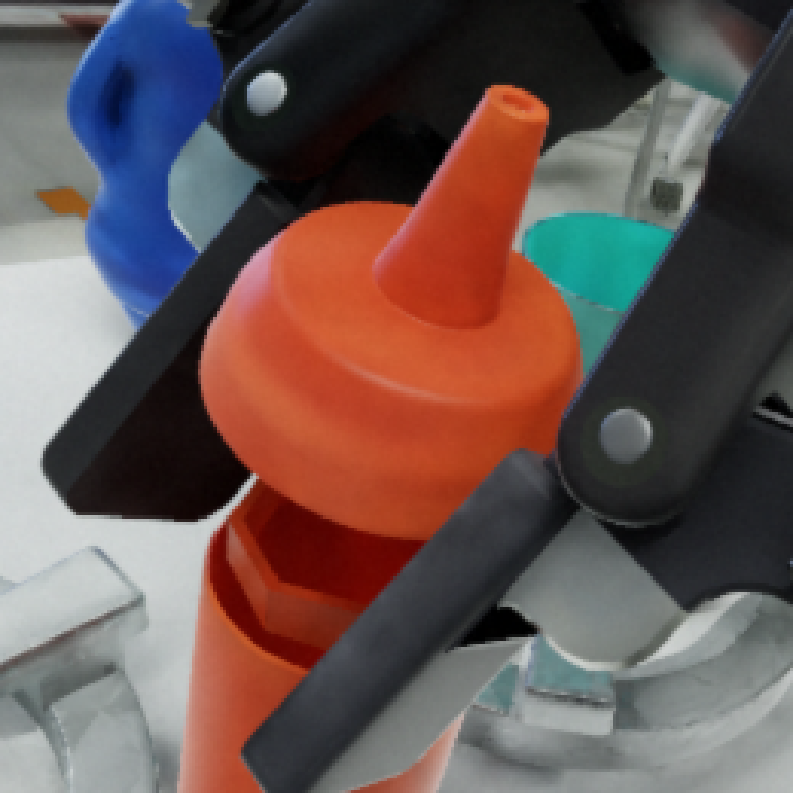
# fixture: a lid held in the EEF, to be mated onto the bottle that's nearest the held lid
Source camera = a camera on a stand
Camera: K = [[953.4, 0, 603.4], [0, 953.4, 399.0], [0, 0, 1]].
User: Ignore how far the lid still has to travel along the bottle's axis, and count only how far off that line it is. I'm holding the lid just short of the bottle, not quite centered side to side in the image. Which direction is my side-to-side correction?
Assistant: Leftward.

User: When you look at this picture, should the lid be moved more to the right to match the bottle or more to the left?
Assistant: left

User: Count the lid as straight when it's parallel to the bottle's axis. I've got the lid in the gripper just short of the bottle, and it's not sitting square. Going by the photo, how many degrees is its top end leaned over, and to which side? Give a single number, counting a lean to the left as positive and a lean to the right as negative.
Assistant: -8.1°

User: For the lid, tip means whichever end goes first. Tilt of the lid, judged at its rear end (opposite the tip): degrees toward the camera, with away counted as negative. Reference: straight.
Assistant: 7.2°

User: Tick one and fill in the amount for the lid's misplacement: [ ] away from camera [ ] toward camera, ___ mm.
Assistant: Toward camera, 7 mm

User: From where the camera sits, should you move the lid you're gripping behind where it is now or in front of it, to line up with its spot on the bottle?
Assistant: Behind

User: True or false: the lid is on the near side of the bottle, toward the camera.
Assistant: True
